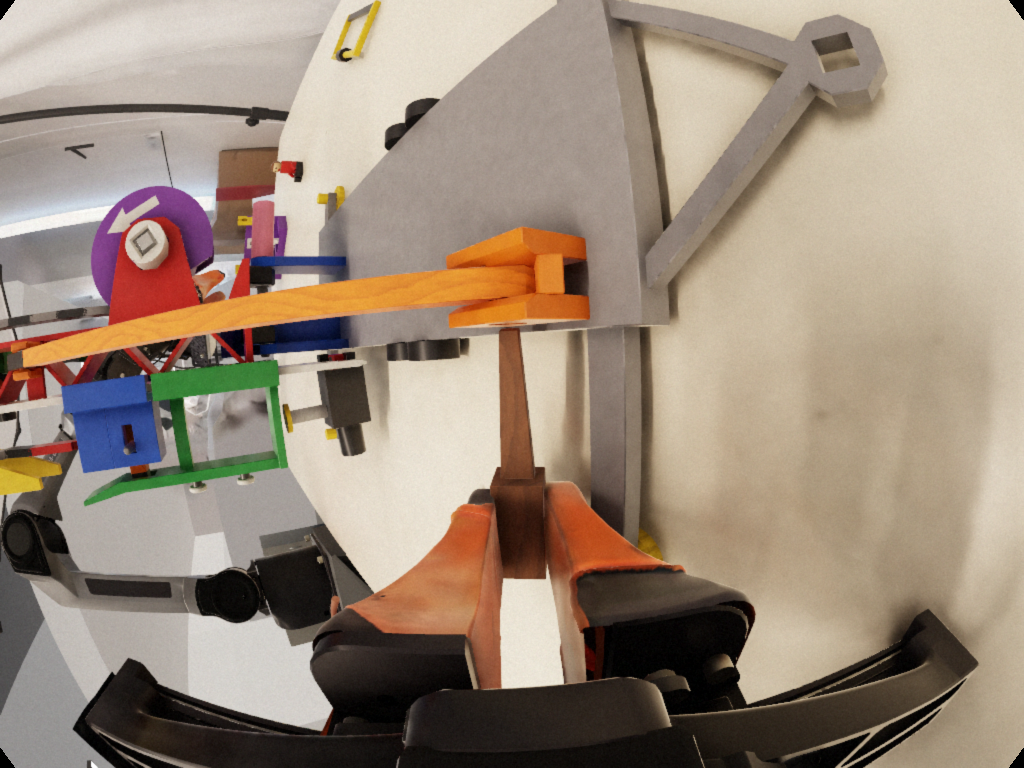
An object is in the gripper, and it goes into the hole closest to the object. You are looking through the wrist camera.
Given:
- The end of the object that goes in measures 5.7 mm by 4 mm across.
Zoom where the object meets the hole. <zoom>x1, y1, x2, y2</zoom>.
<zoom>420, 310, 600, 490</zoom>
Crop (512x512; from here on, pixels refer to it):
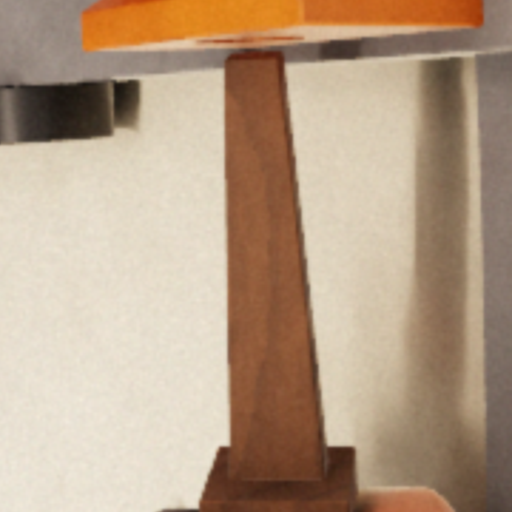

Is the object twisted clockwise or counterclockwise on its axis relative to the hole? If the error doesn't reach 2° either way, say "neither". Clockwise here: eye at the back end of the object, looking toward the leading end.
Counterclockwise

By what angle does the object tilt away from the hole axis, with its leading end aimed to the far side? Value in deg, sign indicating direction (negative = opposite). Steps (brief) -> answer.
If it were straight, the object would be seen about 88° from end-on
It's seen about 97° from end-on
Its back end leans 97 - 88 = 9° to the far side, so its leading end points to the near side
Answer: -9

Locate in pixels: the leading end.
[253, 54]

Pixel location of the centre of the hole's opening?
[248, 38]

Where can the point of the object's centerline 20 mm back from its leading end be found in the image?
[267, 274]

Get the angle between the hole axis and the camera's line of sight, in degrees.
87

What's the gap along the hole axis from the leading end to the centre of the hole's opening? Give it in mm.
1.5 mm

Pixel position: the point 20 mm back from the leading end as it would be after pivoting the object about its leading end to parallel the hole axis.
[269, 282]

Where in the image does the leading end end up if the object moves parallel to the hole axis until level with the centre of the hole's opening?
[252, 37]
